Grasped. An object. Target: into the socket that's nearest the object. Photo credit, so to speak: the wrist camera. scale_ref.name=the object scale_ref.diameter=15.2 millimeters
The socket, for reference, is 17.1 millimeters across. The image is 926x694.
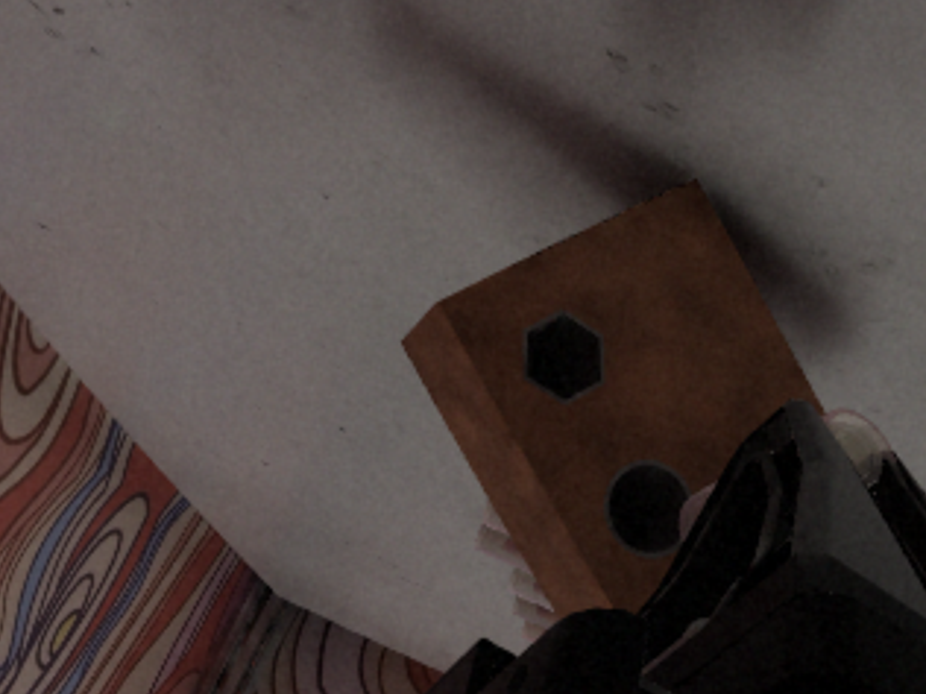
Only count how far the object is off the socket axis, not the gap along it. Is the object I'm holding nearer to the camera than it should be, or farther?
It's nearer than it should be.
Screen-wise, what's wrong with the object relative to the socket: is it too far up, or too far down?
It's too far down on the screen.
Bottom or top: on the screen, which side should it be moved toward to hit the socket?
top
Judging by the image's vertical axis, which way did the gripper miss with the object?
Down
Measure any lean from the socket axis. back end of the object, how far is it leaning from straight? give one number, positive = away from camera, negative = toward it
+13°
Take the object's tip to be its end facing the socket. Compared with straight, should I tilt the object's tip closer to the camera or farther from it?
Farther from the camera.
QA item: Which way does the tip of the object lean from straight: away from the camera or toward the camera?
The tip leans 13° toward the camera.
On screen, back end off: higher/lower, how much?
Higher, 9°
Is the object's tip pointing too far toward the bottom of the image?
Yes
